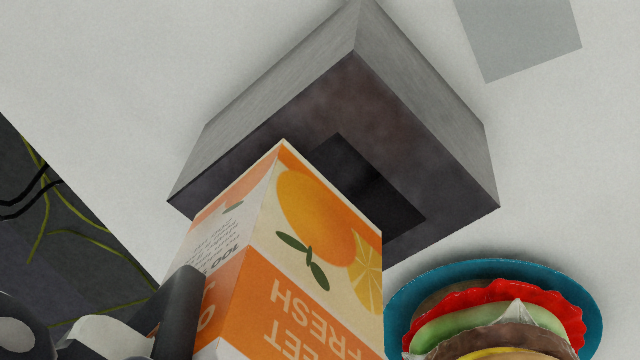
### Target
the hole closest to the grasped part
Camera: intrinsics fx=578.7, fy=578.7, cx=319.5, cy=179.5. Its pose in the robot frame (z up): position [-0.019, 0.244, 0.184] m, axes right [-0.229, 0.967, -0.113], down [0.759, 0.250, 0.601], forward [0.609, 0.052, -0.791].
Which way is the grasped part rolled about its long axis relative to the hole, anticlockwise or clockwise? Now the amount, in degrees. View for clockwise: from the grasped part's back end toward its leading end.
Anticlockwise, 1°
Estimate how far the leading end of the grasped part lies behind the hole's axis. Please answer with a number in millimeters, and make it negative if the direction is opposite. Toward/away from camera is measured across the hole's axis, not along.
-4.1
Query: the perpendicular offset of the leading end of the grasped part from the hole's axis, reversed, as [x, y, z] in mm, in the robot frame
[3.0, 13.5, 0.0]
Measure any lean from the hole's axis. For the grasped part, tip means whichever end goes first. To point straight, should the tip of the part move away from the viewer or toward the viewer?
toward
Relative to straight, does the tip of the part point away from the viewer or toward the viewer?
away
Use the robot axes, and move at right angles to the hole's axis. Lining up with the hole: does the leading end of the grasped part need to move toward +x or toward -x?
+x
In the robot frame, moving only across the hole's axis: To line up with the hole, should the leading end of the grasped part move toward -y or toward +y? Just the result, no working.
+y
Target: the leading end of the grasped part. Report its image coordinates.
(287, 223)
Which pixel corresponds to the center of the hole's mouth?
(335, 209)
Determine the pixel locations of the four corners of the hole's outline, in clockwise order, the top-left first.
(245, 199), (337, 131), (427, 219), (334, 273)
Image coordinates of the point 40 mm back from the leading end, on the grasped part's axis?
(263, 321)
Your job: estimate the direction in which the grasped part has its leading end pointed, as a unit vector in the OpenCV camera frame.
[0.09, -0.48, 0.87]
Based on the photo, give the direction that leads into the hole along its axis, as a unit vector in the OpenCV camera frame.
[0.11, -0.60, 0.79]
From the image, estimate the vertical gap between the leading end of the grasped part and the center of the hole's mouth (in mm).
14.9 mm
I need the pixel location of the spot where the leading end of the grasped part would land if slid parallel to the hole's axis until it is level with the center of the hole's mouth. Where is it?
(295, 191)
